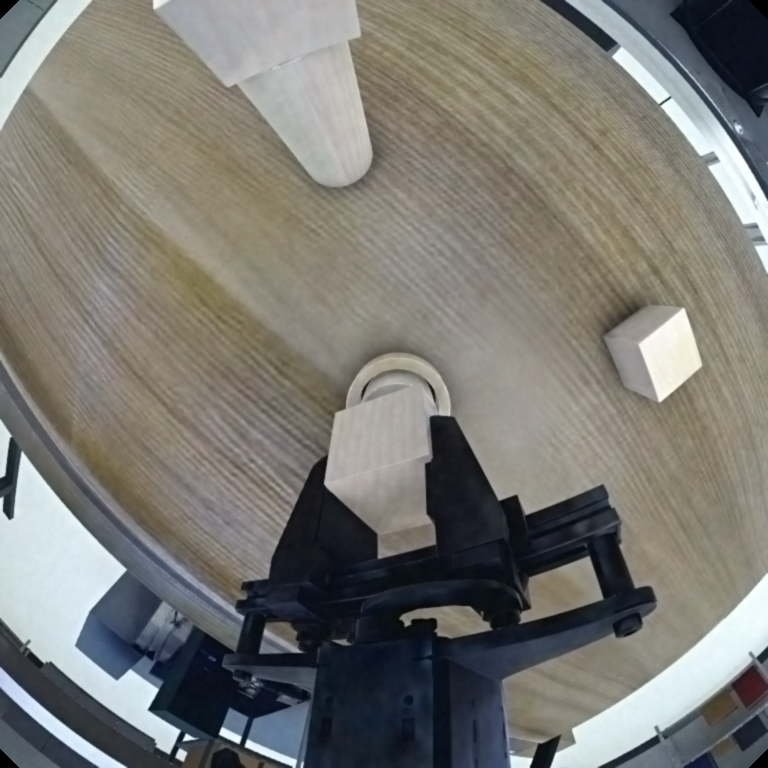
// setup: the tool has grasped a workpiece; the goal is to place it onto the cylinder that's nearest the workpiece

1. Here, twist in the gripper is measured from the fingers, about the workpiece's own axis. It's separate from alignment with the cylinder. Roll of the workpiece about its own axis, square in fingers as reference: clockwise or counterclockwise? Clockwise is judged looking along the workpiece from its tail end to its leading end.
Clockwise

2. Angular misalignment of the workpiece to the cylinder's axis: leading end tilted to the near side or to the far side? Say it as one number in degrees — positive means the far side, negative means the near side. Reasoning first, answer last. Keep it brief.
Leading end at (395, 429)
20 mm back along its center line: (396, 476)
If it were straight, that would be at (393, 454)
The difference has a component of 24.2 px to the far side
At about 3.14 px/mm, that's 24.2 / 3.14 = 7.7 mm
Its tail end leans asin(7.7 / 20) = 23° that way, so its leading end points to the near side
Answer: -23

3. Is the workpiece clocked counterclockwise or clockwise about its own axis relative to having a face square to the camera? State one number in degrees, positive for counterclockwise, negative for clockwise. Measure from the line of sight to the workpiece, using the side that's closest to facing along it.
22
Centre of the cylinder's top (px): (397, 423)
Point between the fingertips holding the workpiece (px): (398, 457)
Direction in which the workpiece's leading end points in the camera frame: [0.01, -0.58, 0.81]
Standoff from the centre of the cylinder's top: 8.5 mm
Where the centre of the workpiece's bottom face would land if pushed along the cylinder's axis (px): (395, 421)
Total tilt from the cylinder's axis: 23°
